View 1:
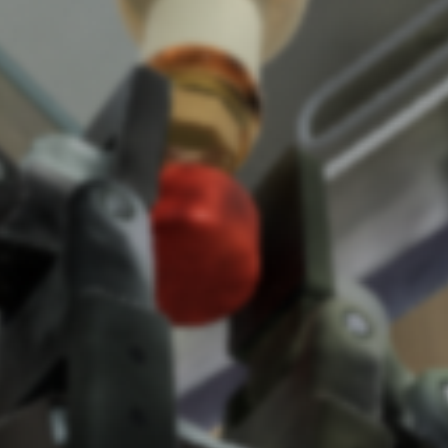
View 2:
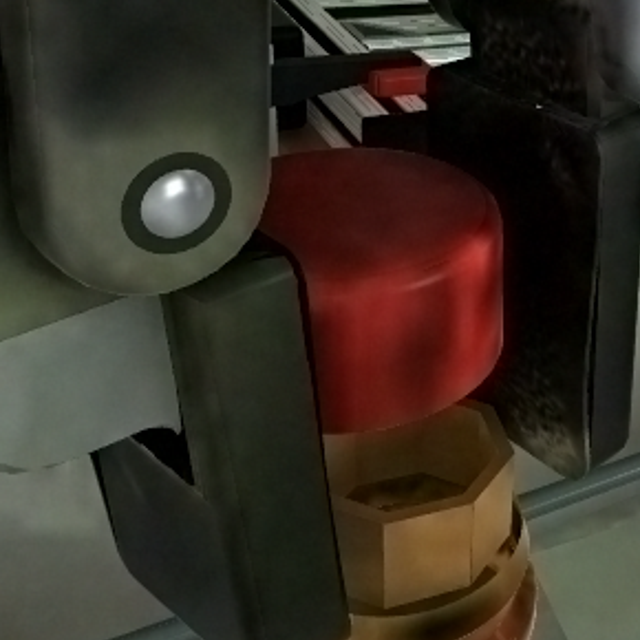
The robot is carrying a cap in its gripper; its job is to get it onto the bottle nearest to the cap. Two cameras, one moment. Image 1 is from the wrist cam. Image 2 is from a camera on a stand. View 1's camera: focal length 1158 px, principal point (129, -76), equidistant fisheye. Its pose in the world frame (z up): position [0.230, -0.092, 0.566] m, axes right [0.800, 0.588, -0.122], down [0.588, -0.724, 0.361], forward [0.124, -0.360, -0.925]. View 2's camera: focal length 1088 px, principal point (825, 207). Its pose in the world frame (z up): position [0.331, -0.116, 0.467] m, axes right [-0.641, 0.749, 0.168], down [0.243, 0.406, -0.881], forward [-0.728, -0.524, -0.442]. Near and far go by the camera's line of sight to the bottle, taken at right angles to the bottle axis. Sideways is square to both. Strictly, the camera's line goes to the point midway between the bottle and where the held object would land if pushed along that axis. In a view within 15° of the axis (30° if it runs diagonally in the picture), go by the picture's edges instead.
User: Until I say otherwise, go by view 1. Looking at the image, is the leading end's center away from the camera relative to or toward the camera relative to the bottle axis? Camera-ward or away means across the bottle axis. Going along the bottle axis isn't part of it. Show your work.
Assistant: View 1: leading end at (186, 222), bottle at (183, 165)
View 2: leading end at (357, 344), bottle at (405, 449)
Let g be the gap along the axis, d the offset away from view 1's camera, and s the offset to the right in view 1
s ≈ 1.9 mm
In view 1 it looks 9.6 mm out along the axis: 0.55 g + 0.83 d - 0.01 s = 9.6
In view 2 it looks -3.9 mm across the axis (right is positive): -0.88 d - 0.48 s = -3.9
Solving: g = 12.4 mm, d = 3.4 mm
=> away
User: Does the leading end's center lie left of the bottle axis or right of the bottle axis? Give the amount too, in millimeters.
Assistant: right, 1.9 mm
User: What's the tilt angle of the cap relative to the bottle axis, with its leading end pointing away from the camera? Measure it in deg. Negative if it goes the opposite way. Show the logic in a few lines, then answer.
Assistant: If it were straight, the cap would be seen about 36° from end-on
It's seen about 38° from end-on
Its back end leans 38 - 36 = 2° away from the camera, so its leading end points toward the camera
=> -2
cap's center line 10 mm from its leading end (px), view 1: (182, 260)
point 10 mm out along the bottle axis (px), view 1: (178, 197)
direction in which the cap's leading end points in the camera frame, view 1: [0.10, -0.39, 0.92]
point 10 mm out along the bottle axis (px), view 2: (405, 362)
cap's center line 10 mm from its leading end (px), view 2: (349, 246)
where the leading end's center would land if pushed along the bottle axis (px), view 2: (360, 453)
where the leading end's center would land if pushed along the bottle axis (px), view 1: (191, 182)
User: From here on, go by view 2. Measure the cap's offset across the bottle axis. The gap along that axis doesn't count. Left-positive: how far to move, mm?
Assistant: -3.9 mm
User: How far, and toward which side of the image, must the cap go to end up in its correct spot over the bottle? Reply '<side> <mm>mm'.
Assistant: right 3.9mm
